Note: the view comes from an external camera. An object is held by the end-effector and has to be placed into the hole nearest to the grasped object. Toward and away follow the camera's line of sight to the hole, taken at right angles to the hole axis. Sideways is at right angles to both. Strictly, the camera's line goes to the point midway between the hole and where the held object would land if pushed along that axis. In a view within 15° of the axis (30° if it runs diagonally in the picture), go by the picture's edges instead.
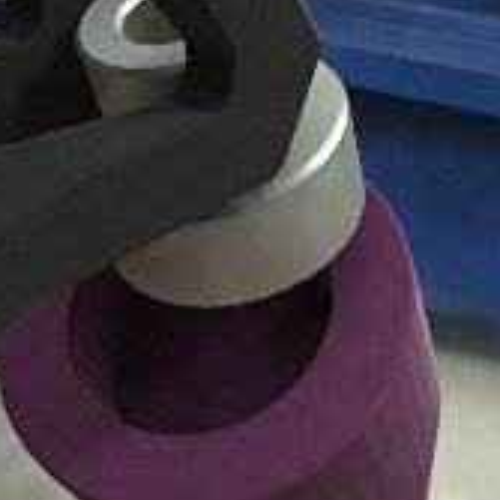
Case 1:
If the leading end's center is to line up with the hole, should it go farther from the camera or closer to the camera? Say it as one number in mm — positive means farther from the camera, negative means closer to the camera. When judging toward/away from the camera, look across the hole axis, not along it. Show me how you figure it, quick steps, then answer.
Leading end at (234, 209), hole at (196, 305)
Gap along the axis ≈ 7.1 mm
Pushed straight in, it lands at (249, 242)
Its miss has a component of 30.6 px farther from the camera
Scale that way ≈ 7.12 px/mm
Offset = 30.6 / 7.12 = 4.3 mm
Answer: -4.3
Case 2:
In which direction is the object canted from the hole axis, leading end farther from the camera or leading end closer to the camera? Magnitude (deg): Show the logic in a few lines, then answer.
If it were straight, the object would be seen about 37° from end-on
It's seen about 50° from end-on
Its rear end leans 50 - 37 = 13° farther from the camera, so its leading end points closer to the camera
Answer: 13° closer
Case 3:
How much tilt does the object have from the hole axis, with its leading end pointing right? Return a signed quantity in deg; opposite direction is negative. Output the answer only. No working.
-7
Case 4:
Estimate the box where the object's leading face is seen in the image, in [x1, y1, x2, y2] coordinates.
[108, 126, 364, 305]
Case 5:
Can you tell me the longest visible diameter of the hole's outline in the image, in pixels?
278
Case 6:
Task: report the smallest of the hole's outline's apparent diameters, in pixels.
231
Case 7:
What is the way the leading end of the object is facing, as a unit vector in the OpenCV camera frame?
[0.20, 0.67, 0.71]
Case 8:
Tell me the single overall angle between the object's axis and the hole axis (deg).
14
